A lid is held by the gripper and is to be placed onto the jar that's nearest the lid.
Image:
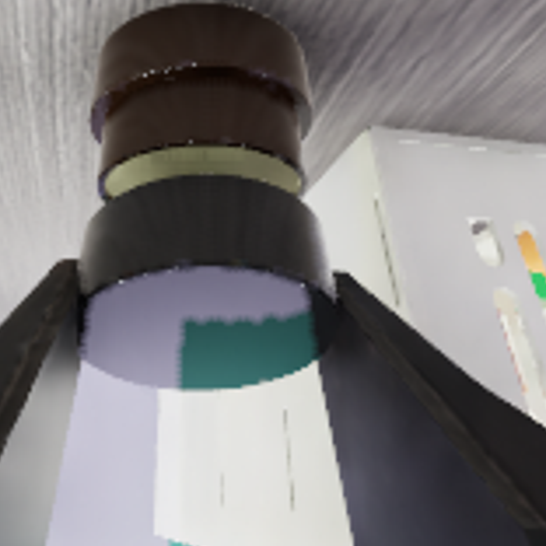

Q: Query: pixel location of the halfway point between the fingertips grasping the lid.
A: (205, 260)

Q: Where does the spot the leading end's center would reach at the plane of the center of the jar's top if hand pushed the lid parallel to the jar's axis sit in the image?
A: (203, 202)

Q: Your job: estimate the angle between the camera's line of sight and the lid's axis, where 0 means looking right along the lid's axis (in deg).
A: 59

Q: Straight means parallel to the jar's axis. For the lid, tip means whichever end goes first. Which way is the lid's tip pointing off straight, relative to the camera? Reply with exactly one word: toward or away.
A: away

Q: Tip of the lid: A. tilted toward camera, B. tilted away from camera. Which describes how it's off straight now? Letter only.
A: B

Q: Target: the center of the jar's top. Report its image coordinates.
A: (202, 191)

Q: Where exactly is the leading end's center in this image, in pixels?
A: (204, 248)

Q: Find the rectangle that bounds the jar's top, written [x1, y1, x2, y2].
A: [95, 142, 307, 229]

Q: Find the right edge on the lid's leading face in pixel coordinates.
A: (323, 246)

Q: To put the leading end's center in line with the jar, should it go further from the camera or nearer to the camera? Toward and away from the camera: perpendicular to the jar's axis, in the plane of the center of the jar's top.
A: nearer

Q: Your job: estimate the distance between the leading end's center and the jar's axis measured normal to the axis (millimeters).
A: 5.4
